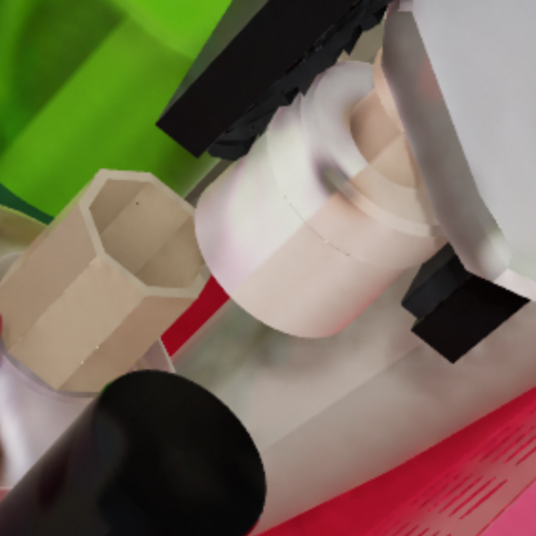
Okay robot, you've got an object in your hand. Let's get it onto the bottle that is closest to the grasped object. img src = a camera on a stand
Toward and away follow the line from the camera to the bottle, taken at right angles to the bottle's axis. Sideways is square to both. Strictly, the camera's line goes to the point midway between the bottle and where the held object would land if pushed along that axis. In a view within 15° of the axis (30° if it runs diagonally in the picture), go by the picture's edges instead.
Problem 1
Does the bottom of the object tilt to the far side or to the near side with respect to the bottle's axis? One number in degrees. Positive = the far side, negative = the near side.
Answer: 0
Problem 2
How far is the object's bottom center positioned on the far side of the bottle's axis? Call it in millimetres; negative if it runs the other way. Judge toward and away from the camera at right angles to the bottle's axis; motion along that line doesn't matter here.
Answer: -6.3
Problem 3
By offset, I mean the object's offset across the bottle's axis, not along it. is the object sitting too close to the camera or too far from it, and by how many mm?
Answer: too close to the camera, 6.3 mm
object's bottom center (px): [278, 256]
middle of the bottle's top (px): [148, 234]
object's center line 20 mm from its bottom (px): [370, 160]
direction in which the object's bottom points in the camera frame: [-0.55, 0.56, 0.63]
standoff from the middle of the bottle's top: 16.9 mm
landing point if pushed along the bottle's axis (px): [202, 333]
